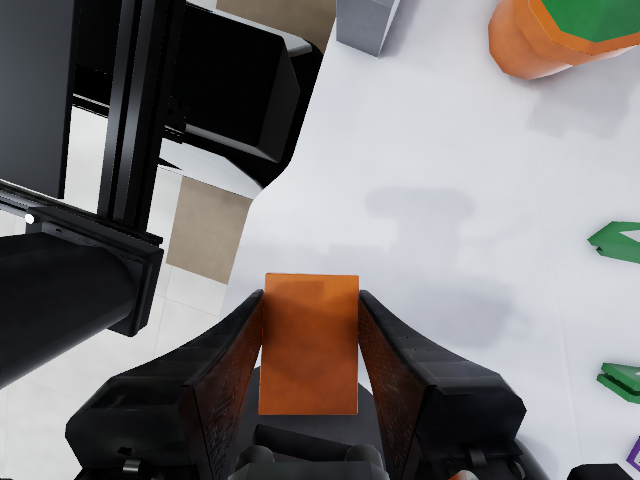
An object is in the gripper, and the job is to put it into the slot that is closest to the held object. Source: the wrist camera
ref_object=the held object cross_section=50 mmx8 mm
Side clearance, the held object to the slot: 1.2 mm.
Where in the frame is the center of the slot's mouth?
(304, 446)
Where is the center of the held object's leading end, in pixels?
(308, 410)
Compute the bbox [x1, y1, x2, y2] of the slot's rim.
[249, 423, 357, 472]
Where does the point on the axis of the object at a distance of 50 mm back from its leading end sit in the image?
(311, 311)
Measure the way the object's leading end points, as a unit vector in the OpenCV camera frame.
[-0.03, 1.00, -0.09]
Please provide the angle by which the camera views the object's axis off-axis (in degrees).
56°
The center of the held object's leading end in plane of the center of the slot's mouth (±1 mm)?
No
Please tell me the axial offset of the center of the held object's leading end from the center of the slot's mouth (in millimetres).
13.8 mm
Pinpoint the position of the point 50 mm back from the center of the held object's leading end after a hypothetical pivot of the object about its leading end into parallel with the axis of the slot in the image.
(326, 324)
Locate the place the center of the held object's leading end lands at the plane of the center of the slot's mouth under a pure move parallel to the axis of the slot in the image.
(304, 431)
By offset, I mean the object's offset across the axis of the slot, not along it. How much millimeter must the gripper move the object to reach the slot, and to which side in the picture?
1.8 mm to the right
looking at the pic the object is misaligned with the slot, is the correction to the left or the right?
to the right
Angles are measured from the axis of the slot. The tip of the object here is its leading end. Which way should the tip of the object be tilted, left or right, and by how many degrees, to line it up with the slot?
Left, 11 degrees
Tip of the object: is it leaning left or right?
Right.
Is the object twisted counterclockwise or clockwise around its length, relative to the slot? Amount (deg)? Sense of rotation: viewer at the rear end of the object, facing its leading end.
Counterclockwise, 5°
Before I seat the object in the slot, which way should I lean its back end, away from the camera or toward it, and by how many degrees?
Toward the camera, by 15 degrees.
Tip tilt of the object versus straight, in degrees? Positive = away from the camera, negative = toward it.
-15°
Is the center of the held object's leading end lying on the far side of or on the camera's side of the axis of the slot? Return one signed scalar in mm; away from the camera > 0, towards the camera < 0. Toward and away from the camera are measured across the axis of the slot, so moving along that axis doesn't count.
+6.7
